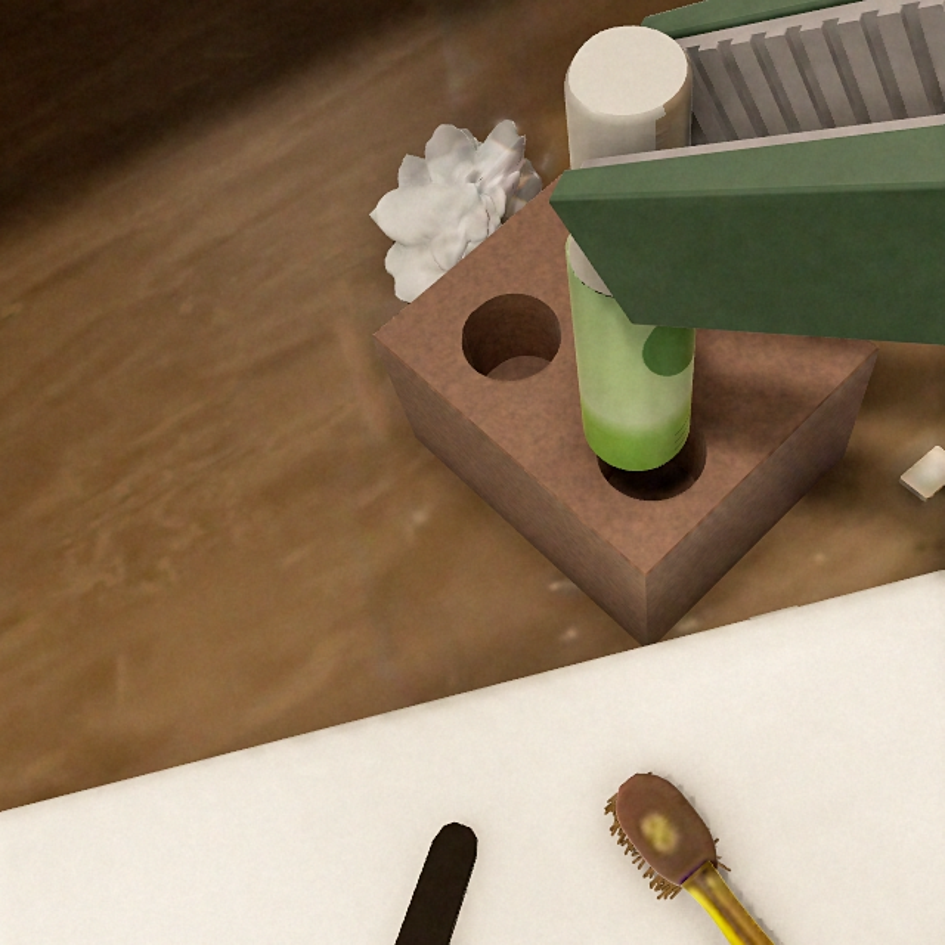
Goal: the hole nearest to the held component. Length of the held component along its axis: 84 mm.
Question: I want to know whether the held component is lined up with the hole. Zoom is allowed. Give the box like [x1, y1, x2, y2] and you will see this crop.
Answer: [460, 310, 720, 570]
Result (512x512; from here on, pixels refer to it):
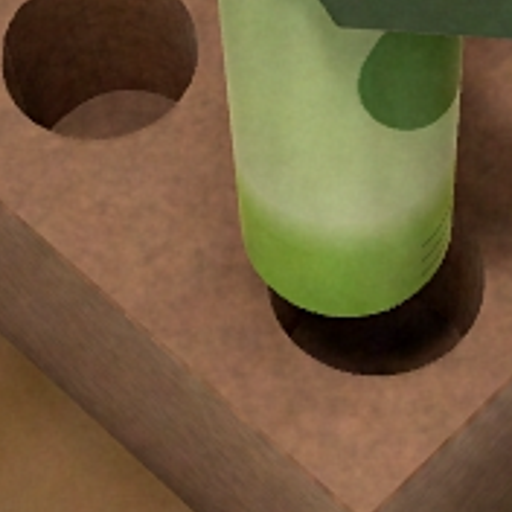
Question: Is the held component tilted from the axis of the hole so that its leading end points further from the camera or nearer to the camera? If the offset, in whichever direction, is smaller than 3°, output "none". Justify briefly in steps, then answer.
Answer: Leading end at (345, 230)
30 mm back along its center line: (342, 55)
If it were straight, that would be at (338, 53)
The difference has a component of 3.1 px nearer to the camera
At about 10.44 px/mm, that's 3.1 / 10.44 = 0.3 mm
Its top leans asin(0.3 / 30) = 1° that way, so its leading end points further from the camera
=> none
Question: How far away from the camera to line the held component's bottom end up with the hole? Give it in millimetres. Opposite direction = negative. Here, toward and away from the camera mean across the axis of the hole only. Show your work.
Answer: Leading end at (345, 230), hole at (375, 275)
Gap along the axis ≈ 7.1 mm
Pushed straight in, it lands at (347, 265)
Its miss has a component of 10.2 px further from the camera
Scale that way ≈ 9.22 px/mm
Offset = 10.2 / 9.22 = 1.1 mm
=> -1.1
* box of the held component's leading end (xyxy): [245, 143, 448, 322]
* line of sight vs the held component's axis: 28°
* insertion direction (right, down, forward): [0.16, 0.44, 0.88]
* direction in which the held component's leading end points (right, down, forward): [0.15, 0.43, 0.89]
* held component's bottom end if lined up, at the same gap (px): (374, 240)
